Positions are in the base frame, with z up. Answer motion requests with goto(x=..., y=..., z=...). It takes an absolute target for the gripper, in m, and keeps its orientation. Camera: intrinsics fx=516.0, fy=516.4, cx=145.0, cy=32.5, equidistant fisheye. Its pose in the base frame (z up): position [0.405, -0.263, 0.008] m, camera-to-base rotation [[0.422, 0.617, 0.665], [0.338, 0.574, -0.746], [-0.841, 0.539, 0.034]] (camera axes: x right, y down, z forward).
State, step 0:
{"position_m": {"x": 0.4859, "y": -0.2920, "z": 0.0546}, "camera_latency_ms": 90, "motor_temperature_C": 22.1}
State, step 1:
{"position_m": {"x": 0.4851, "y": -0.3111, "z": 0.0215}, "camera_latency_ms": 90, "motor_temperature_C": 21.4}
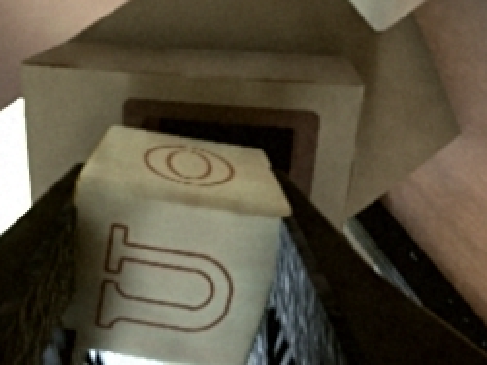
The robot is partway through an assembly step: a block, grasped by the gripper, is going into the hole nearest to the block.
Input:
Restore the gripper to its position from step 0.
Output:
goto(x=0.4859, y=-0.2920, z=0.0546)

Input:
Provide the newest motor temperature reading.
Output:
21.4 C

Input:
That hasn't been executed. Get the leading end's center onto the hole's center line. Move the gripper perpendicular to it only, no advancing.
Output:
goto(x=0.4869, y=-0.3074, z=0.0157)
